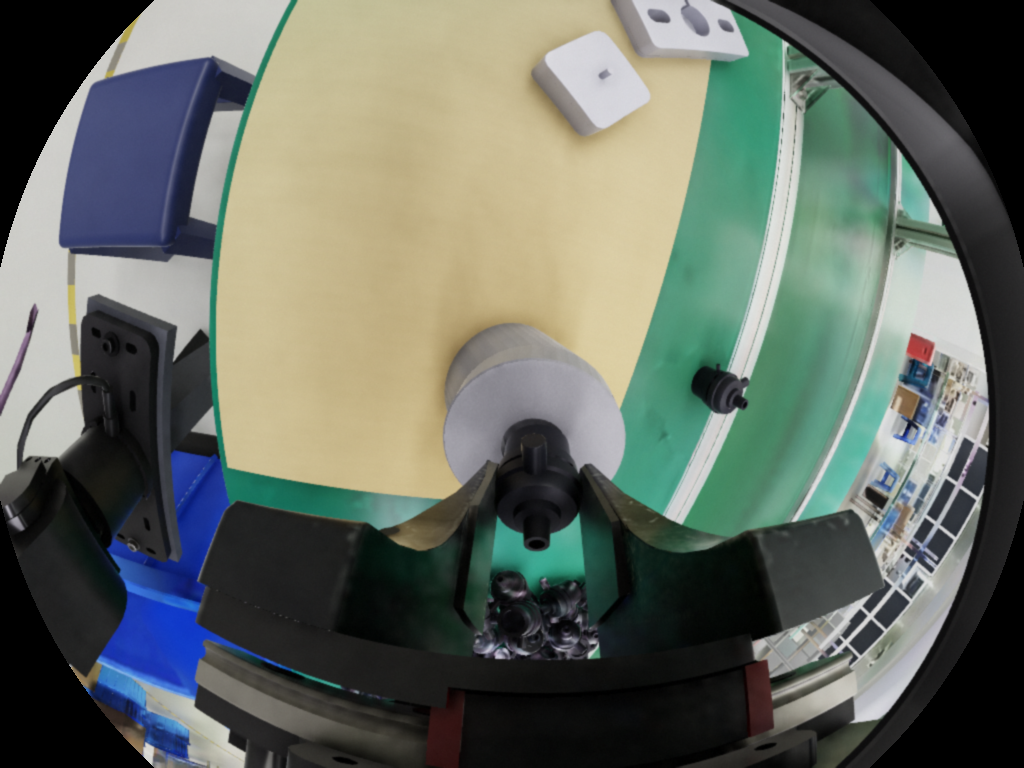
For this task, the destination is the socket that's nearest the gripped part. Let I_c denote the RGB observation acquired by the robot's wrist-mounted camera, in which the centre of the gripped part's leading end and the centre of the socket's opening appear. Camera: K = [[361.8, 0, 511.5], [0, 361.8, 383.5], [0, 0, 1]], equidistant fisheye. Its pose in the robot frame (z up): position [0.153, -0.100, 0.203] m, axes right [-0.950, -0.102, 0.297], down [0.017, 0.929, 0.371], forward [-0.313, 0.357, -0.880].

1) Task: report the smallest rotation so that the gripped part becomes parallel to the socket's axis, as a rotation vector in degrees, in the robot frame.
[9, 2, -4]
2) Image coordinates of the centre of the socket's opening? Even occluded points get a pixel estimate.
(533, 448)
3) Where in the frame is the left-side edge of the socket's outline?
(500, 447)
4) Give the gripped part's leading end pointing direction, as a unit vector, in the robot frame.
[-0.33, -0.17, -0.93]
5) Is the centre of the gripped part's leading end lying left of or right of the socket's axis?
right
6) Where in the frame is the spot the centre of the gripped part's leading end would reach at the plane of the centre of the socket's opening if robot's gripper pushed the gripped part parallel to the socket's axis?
(537, 444)
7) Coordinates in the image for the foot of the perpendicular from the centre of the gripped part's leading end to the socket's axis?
(533, 453)
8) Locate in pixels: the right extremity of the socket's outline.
(566, 448)
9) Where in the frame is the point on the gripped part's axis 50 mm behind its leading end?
(536, 543)
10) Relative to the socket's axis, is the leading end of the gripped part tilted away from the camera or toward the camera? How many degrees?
toward, 9.7 degrees
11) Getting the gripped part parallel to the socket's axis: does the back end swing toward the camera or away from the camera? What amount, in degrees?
toward, 9.7 degrees
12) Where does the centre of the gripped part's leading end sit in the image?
(537, 449)
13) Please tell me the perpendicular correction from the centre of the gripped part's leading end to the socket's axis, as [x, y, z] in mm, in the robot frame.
[1.4, 2.1, -0.5]
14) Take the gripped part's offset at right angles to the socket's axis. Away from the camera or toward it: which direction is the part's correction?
Away from the camera.
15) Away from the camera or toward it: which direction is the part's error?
Toward the camera.
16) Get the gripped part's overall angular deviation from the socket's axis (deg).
9.7 degrees
